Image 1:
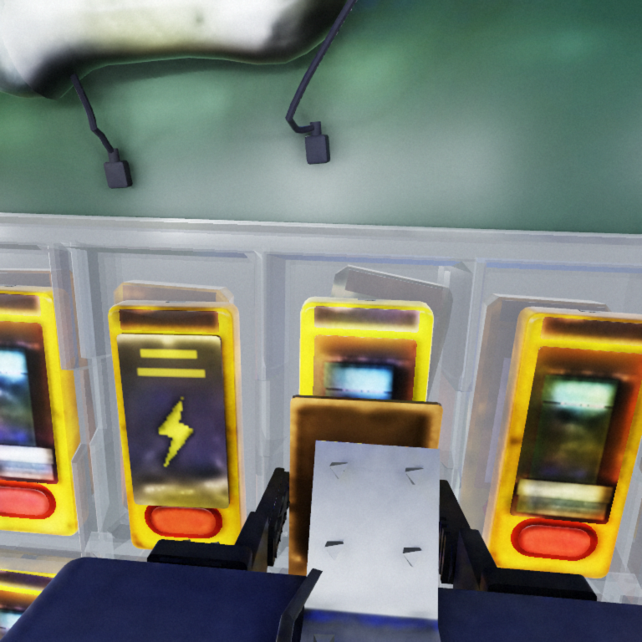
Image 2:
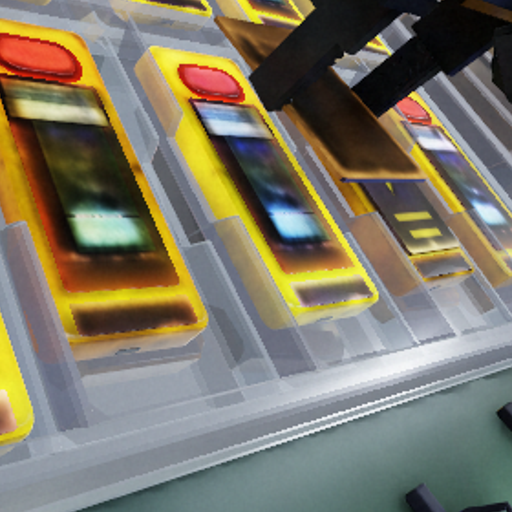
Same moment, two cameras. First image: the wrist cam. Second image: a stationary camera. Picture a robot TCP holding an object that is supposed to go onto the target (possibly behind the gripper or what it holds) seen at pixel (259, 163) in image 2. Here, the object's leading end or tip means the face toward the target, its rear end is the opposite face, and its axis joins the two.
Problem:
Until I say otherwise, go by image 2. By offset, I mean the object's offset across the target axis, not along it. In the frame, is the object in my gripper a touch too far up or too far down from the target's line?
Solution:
up

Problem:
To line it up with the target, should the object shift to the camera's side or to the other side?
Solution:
the camera's side

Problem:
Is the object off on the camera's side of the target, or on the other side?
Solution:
the other side

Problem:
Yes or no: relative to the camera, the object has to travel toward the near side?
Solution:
Yes

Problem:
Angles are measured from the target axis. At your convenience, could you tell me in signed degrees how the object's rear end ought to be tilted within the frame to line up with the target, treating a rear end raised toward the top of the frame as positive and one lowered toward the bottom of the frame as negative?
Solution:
-6°
